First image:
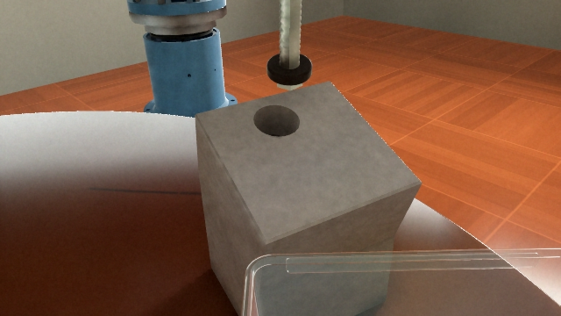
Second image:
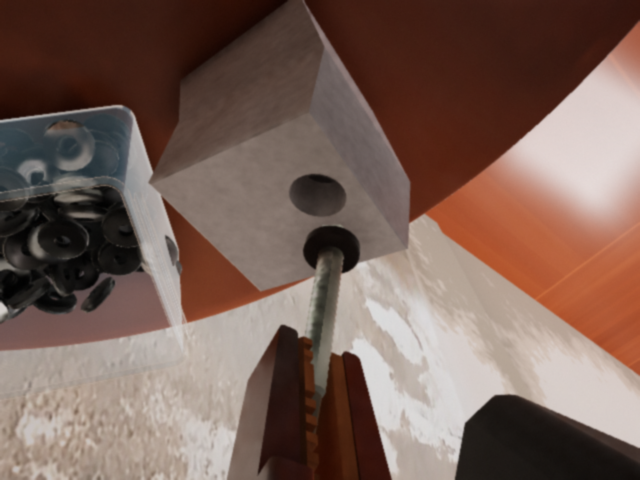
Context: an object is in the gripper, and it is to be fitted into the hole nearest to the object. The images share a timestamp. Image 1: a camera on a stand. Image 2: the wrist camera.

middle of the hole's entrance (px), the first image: (276, 120)
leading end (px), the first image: (289, 82)
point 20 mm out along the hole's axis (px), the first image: (283, 69)
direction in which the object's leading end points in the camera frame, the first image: [0.00, 0.70, 0.72]
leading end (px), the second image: (333, 236)
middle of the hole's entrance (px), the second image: (317, 196)
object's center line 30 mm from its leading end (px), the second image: (319, 330)
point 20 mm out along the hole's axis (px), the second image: (306, 253)
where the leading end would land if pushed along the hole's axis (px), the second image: (338, 204)
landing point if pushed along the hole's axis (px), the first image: (285, 110)

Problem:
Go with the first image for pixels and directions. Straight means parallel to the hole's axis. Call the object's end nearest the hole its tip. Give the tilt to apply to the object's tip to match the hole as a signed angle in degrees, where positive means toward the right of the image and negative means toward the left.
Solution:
-6°

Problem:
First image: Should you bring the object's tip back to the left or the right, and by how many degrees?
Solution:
The left, 6°

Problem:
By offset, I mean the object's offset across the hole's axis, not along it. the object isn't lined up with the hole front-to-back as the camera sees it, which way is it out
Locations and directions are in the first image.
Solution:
back, away from the camera

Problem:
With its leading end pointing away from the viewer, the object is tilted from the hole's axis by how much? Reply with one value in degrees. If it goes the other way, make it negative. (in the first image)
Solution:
-1
